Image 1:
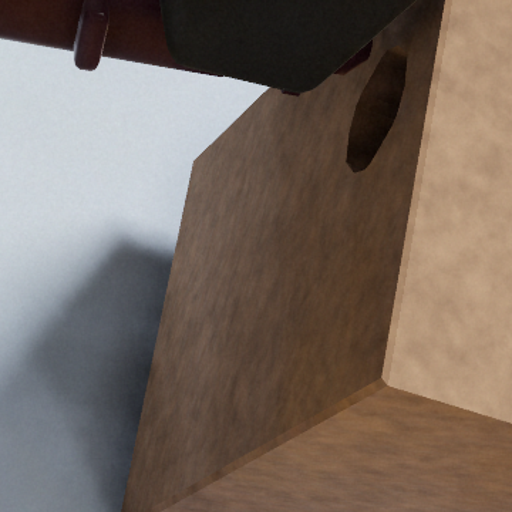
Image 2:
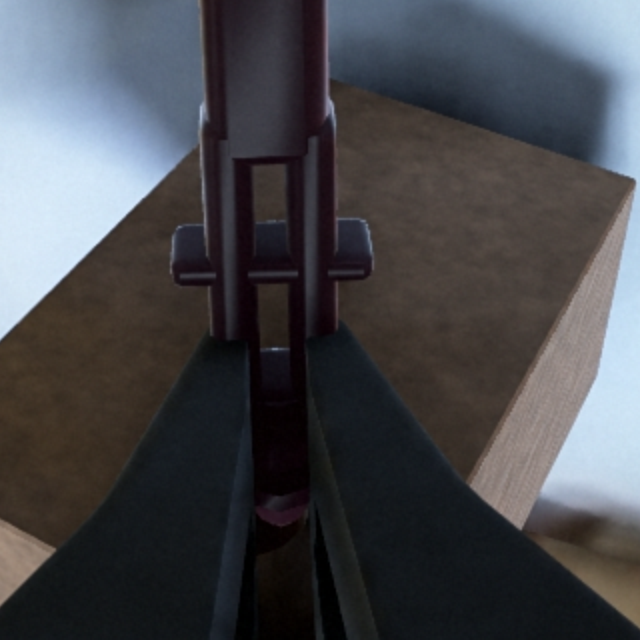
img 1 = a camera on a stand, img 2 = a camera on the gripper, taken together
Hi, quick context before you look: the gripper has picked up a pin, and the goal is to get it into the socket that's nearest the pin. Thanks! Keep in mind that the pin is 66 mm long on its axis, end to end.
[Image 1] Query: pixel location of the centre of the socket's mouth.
(376, 109)
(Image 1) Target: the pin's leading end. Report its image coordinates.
(369, 48)
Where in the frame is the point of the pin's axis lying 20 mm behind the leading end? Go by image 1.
(164, 11)
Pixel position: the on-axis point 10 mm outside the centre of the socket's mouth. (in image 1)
(281, 75)
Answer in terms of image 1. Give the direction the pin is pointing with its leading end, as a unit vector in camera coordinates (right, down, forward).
[0.96, 0.13, 0.26]
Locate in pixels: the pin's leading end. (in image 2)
(280, 515)
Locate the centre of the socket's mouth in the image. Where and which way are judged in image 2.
(243, 495)
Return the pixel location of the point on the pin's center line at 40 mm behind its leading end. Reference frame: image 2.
(266, 103)
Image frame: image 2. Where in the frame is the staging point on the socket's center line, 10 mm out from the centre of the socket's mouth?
(241, 420)
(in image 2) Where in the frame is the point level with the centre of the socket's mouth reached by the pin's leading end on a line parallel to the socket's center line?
(280, 533)
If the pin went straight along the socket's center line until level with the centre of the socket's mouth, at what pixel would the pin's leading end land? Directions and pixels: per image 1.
(392, 56)
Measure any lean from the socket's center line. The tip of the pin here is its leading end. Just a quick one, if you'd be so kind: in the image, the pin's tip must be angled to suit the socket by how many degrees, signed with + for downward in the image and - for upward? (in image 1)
+9°
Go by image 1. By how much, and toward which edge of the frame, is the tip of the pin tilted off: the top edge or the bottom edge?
9° toward the top edge
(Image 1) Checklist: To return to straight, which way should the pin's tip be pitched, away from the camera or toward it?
The tip should be pitched 4° away from the camera.
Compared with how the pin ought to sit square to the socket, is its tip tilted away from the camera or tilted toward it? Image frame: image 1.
Toward it
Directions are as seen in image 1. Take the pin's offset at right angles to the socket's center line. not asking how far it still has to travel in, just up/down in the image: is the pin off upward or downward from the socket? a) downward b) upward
b
